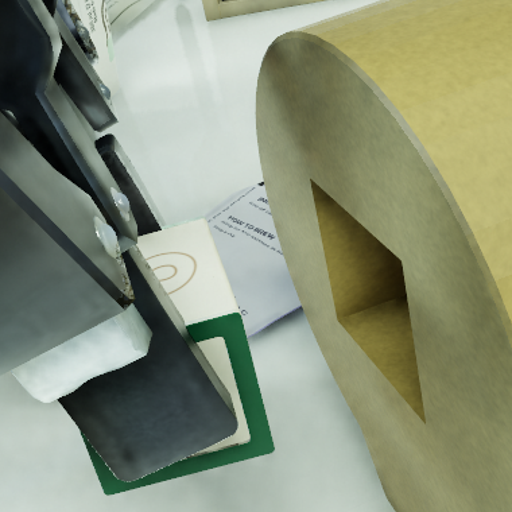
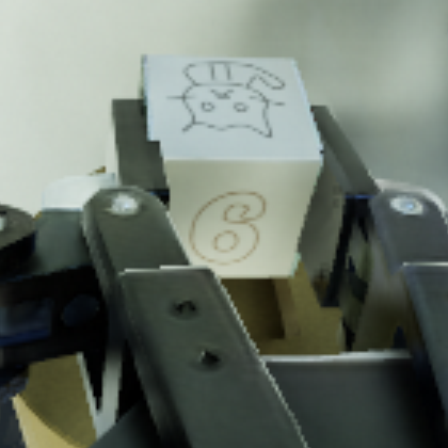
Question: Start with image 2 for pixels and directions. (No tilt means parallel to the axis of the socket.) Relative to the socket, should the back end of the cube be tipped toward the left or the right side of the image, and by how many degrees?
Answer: Toward the left side, 8 degrees

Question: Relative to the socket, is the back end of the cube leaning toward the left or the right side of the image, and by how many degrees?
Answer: Toward the right side, 8 degrees

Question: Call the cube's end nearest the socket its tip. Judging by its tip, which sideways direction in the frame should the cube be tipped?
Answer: Right

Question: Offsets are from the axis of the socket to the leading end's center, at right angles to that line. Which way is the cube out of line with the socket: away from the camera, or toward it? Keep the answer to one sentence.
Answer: It is out of line toward the camera.

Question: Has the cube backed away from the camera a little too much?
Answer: No

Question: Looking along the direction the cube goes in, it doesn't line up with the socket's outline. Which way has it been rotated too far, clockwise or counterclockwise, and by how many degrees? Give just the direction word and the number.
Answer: clockwise 2

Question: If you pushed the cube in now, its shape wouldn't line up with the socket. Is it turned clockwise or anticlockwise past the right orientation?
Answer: It's turned clockwise past it.

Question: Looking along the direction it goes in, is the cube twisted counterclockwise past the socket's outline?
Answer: No.
